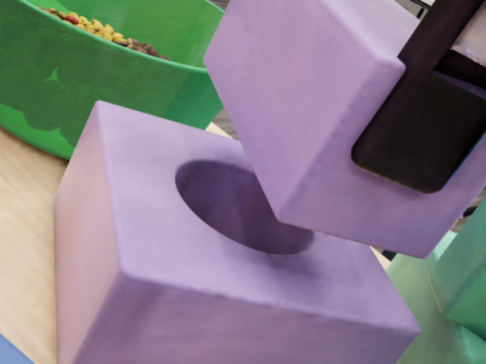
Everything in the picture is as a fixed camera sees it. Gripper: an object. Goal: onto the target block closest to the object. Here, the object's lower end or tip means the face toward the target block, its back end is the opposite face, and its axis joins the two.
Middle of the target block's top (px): [244, 202]
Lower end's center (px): [298, 146]
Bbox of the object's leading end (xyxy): [200, 60, 430, 263]
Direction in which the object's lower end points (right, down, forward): [-0.41, 0.81, 0.42]
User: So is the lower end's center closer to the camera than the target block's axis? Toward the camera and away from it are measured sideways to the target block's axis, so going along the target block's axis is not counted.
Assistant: No
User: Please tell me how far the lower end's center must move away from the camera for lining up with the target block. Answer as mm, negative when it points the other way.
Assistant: -2.2
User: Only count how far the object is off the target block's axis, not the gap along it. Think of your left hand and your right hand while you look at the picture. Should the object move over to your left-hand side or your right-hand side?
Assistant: It should move over to the left-hand side.
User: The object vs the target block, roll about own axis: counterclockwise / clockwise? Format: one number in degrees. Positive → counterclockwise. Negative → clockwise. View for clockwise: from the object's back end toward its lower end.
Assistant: 0
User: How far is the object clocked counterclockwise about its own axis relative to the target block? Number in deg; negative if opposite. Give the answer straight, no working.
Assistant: 0
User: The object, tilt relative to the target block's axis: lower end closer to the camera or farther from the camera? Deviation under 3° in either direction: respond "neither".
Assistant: neither
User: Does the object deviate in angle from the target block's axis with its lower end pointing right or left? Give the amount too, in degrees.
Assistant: Left, 1°
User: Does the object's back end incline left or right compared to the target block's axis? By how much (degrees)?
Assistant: Right, 1°
